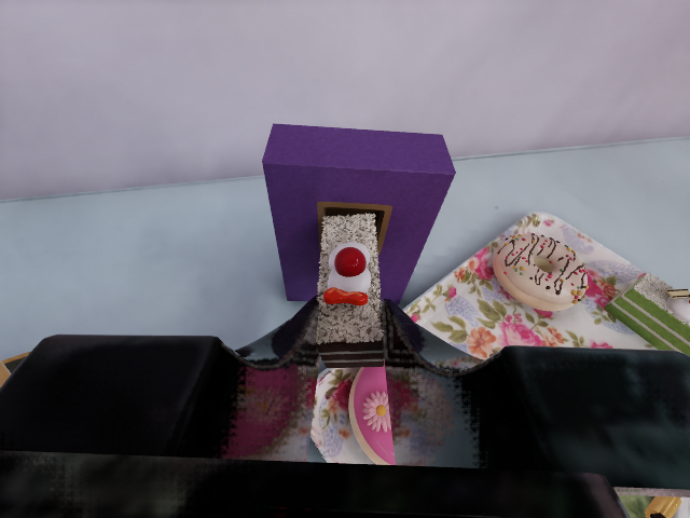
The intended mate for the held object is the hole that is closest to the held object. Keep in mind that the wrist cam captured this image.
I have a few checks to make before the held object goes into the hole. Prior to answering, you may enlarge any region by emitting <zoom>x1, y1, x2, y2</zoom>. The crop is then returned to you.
<zoom>230, 170, 500, 440</zoom>
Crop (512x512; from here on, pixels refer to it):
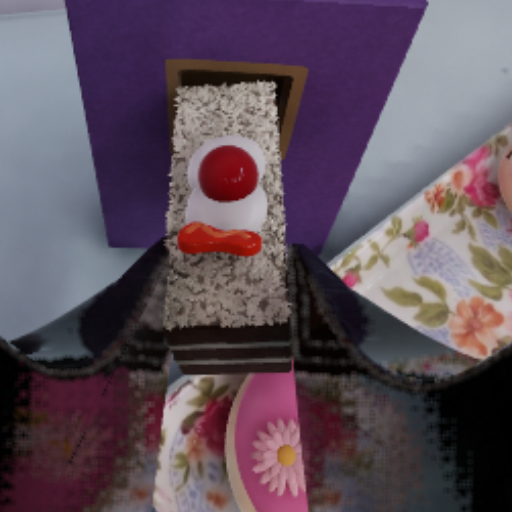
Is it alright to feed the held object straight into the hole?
Not yet. Twist the held object 10° clockwise, as seen from its tail end. Then slide it straight in.
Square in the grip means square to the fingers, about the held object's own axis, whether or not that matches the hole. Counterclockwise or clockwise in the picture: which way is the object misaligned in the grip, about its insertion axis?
counterclockwise
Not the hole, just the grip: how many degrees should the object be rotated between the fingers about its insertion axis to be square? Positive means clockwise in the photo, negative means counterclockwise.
6°
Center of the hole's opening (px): [231, 114]
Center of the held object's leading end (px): [229, 117]
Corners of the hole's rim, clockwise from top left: [178, 68], [294, 75], [276, 152], [177, 148]
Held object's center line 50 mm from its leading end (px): [230, 263]
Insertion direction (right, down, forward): [0.01, -0.79, 0.61]
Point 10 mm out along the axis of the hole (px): [231, 139]
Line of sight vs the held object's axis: 46°
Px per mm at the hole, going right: 3.3
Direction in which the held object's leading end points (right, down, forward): [0.01, -0.78, 0.62]
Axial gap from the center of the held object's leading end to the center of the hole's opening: 1 mm
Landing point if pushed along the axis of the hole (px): [229, 114]
